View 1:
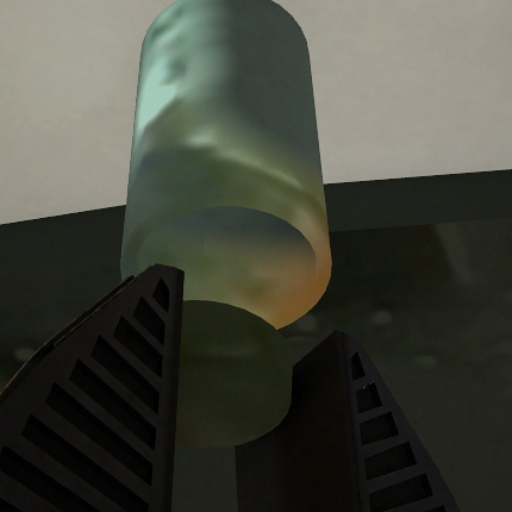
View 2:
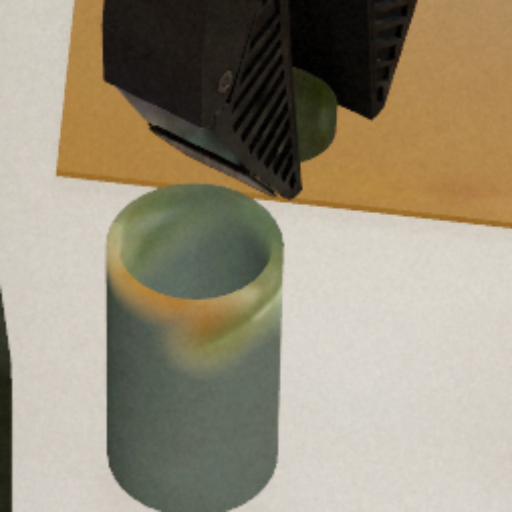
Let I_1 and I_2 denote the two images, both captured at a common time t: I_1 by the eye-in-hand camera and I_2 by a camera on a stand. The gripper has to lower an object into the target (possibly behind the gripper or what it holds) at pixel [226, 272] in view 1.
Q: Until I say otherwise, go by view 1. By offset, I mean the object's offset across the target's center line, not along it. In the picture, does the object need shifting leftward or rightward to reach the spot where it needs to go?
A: It needs shifting rightward.
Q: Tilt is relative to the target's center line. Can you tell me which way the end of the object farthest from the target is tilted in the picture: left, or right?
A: Left
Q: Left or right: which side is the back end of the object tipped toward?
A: Left
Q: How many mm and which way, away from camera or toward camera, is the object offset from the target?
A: 16 mm toward the camera.
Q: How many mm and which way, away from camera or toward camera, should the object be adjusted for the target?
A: 16 mm away from the camera.
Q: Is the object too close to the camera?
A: Yes.
